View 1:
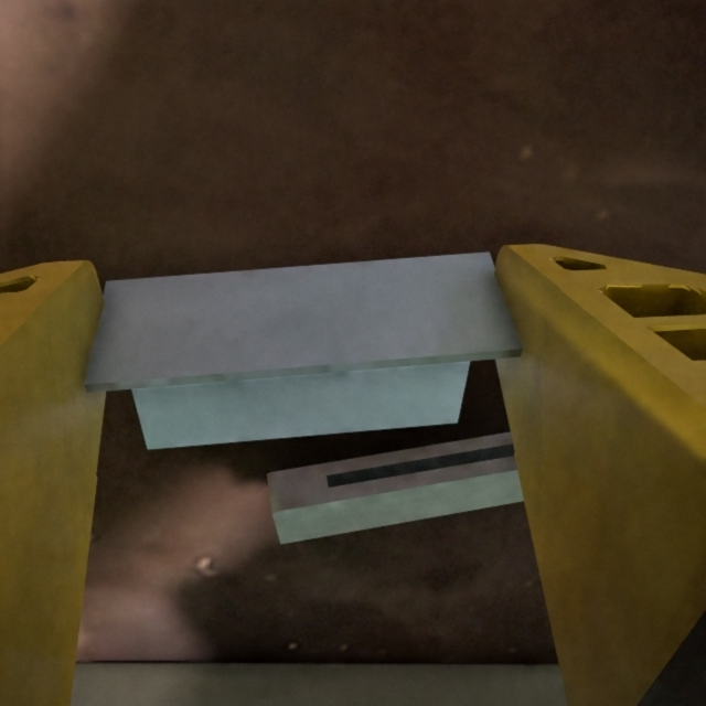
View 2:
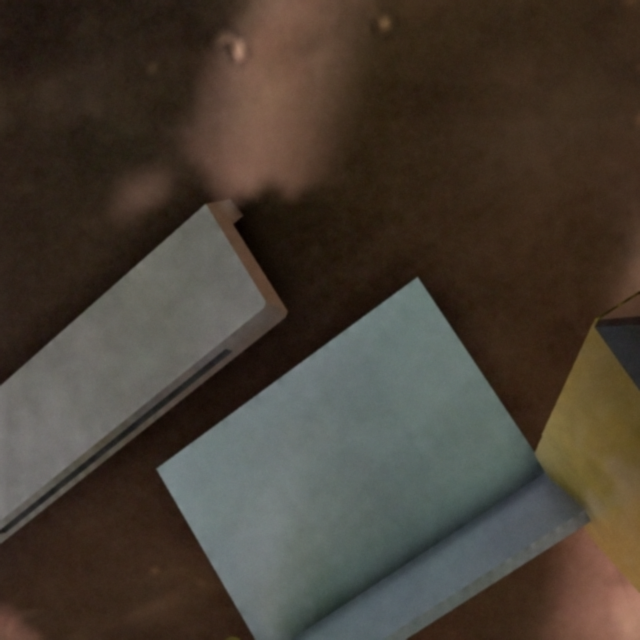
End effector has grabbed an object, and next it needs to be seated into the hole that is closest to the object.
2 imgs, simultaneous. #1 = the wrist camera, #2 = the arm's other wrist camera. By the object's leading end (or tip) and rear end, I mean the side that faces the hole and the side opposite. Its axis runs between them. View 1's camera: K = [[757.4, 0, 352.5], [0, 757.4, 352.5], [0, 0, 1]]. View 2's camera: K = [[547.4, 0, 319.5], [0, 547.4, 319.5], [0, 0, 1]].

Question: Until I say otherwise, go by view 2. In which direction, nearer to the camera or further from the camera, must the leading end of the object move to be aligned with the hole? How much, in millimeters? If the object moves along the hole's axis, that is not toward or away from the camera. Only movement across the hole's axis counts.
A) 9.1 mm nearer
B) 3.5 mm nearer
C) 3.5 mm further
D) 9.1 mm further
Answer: D

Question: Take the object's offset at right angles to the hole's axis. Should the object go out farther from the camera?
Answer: Yes

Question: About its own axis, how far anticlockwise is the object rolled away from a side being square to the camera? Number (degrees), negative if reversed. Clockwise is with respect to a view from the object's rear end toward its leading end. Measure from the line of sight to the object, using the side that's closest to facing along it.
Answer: 14

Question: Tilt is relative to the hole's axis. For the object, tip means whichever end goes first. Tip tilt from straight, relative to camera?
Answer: 14° toward the camera.

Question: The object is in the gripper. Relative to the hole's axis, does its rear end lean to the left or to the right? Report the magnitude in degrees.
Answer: 7 degrees right

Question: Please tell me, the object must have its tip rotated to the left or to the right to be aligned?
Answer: To the right.

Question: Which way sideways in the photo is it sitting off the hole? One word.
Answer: right

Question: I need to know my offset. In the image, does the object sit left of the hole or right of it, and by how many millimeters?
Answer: Right of it, 31.1 mm

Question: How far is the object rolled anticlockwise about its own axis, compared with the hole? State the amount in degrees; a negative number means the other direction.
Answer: -5
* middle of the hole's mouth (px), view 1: (478, 455)
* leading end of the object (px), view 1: (303, 432)
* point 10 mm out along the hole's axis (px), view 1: (487, 435)
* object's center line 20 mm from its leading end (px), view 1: (295, 355)
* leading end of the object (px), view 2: (282, 376)
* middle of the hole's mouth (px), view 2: (107, 447)
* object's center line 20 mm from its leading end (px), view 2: (352, 475)
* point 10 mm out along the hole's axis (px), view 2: (129, 499)
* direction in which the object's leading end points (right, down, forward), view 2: [-0.58, -0.81, 0.11]
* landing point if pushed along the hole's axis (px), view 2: (265, 345)
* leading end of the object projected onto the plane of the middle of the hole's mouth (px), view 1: (305, 446)
